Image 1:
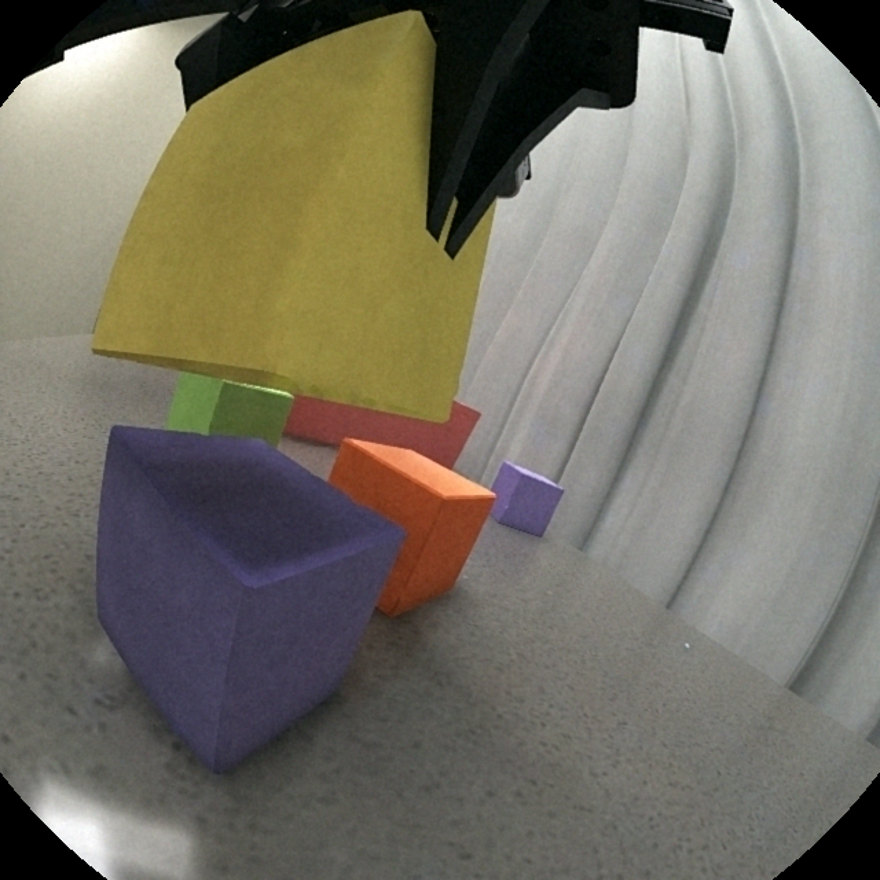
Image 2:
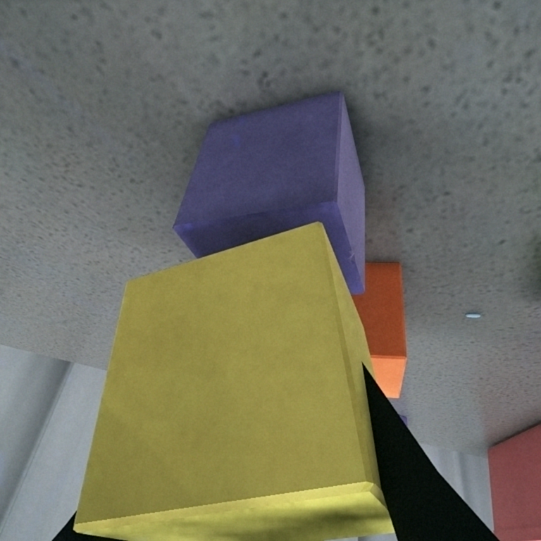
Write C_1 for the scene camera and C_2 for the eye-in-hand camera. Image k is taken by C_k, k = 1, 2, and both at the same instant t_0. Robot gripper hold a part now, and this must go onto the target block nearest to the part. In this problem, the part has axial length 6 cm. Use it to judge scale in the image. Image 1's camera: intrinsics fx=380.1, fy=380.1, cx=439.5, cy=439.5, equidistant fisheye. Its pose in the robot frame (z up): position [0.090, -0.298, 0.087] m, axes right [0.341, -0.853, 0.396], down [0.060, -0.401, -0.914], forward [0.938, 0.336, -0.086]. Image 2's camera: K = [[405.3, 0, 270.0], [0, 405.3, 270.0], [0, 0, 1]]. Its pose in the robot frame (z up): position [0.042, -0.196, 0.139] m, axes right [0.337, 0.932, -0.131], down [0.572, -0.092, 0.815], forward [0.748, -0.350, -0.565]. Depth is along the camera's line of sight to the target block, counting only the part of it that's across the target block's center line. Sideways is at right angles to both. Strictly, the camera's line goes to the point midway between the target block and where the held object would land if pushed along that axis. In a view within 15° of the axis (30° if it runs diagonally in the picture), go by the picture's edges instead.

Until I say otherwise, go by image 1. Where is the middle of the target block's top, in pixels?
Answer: [256, 481]
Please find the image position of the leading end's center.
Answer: [267, 387]
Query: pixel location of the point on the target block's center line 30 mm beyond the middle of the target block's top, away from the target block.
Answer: [305, 346]
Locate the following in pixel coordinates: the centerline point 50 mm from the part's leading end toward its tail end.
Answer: [336, 164]
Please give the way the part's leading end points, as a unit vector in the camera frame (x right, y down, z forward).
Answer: [-0.20, 0.98, 0.03]
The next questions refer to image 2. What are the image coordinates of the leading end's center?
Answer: [256, 305]
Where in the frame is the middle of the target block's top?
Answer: [273, 263]
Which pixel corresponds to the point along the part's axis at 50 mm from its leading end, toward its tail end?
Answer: [264, 482]
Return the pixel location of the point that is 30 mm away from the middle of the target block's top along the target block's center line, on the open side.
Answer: [261, 342]
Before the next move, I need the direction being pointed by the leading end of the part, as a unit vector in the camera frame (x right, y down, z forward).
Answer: [-0.06, -0.77, 0.64]
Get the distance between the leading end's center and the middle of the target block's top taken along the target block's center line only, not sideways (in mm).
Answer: 20.3 mm
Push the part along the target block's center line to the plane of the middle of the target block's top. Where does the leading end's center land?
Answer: [265, 253]
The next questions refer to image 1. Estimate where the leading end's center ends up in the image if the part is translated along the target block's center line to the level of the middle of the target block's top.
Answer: [236, 483]
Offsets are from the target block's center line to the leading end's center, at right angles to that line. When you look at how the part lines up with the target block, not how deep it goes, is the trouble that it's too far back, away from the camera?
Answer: No
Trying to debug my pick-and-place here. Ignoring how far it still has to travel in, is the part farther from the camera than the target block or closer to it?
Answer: Closer
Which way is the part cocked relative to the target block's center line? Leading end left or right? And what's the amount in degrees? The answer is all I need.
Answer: right, 9.2°
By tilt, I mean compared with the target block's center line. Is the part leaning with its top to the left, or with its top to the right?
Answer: Top to the left
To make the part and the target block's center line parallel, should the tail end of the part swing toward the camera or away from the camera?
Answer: toward
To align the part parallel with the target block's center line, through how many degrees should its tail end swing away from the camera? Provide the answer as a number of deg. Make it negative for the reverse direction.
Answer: -7.7
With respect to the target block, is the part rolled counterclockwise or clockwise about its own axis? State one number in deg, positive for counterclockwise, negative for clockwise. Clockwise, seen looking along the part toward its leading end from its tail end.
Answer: 1.4
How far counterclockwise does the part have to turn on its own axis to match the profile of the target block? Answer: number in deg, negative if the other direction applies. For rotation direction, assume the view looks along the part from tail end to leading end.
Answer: -1.4
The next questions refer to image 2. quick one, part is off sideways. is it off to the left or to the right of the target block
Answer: to the left
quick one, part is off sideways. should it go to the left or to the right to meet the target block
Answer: to the right
